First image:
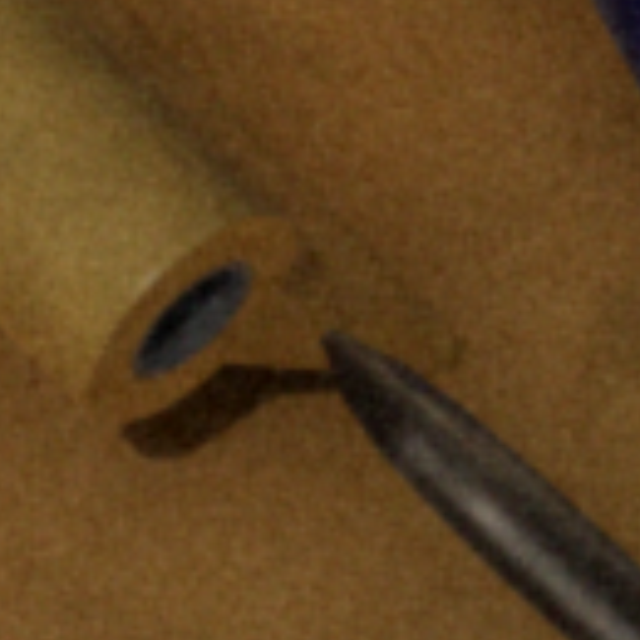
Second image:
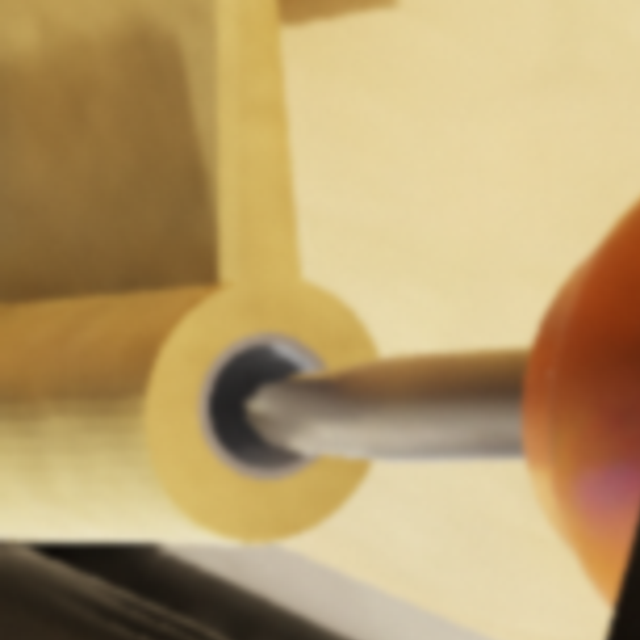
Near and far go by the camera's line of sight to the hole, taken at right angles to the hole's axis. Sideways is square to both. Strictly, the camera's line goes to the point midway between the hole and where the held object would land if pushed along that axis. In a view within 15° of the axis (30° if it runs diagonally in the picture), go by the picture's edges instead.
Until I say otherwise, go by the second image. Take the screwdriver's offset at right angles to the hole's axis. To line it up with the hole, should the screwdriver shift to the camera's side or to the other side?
the other side
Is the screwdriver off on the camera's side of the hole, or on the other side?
the camera's side
